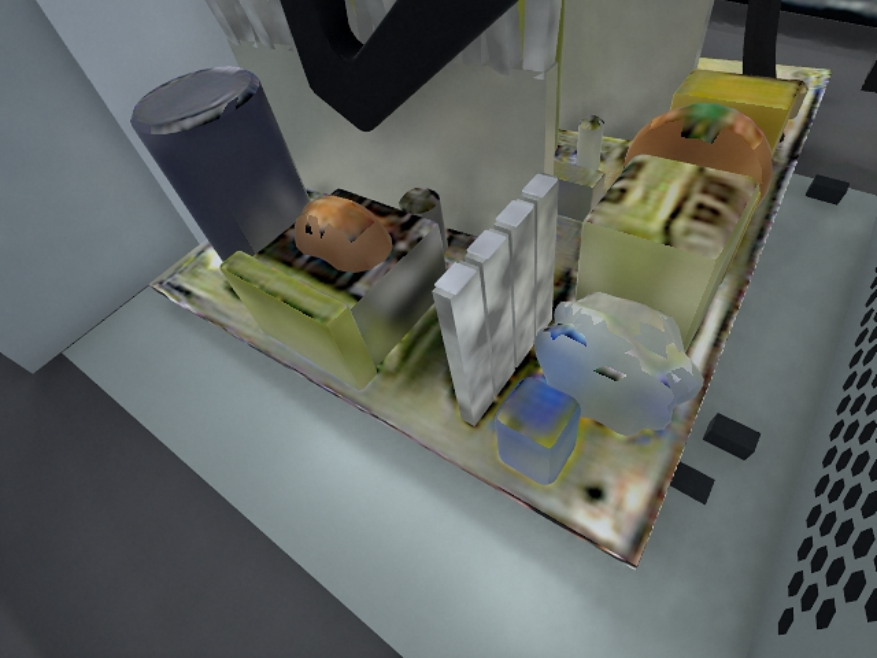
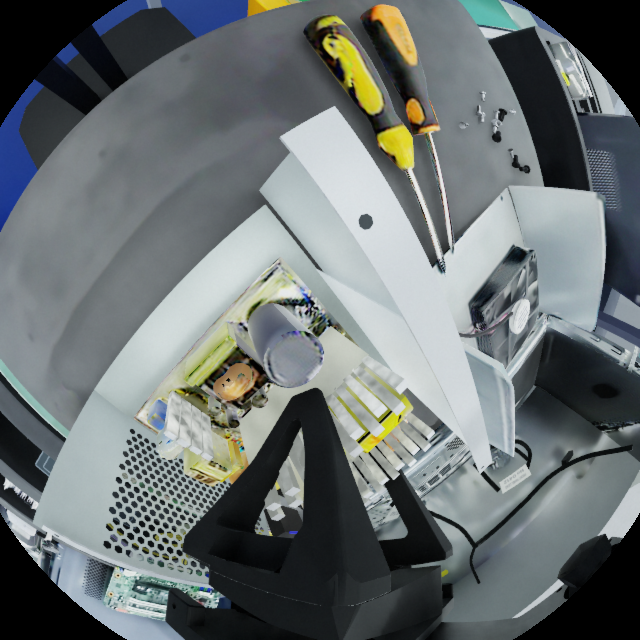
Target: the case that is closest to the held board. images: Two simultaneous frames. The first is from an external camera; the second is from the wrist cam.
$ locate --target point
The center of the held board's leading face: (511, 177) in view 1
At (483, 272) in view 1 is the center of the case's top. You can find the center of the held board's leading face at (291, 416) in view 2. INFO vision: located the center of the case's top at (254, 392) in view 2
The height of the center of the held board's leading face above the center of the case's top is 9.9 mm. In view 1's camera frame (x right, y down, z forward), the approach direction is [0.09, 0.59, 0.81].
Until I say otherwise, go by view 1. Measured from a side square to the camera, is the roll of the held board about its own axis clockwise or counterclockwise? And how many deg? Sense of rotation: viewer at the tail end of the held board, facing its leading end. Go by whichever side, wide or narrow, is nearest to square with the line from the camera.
Clockwise, 30°
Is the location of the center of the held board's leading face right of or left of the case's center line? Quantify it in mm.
Right, 6 mm
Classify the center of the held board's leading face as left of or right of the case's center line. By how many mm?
Right, 6 mm
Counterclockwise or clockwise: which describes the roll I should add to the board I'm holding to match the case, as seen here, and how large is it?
Clockwise, 2°.
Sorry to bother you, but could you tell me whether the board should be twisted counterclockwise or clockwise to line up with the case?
Clockwise
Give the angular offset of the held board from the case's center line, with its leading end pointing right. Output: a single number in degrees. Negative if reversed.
4
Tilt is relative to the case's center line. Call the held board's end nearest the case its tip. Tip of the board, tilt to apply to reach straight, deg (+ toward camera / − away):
-3°
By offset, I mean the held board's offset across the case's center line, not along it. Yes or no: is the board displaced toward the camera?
No
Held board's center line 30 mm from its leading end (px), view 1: (506, 44)
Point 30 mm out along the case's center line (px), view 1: (481, 161)
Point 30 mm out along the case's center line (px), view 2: (262, 429)
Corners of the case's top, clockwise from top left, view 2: (265, 203), (399, 379), (258, 488), (93, 389)
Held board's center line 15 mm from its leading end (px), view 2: (300, 433)
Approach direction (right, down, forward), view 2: [-0.32, -0.35, 0.88]
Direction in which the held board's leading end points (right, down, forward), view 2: [-0.39, -0.30, 0.87]
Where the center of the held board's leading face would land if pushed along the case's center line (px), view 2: (287, 405)
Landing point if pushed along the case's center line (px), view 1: (509, 208)
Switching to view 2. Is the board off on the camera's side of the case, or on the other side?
the other side
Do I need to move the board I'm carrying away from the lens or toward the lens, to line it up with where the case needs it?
I need to move it toward the lens.
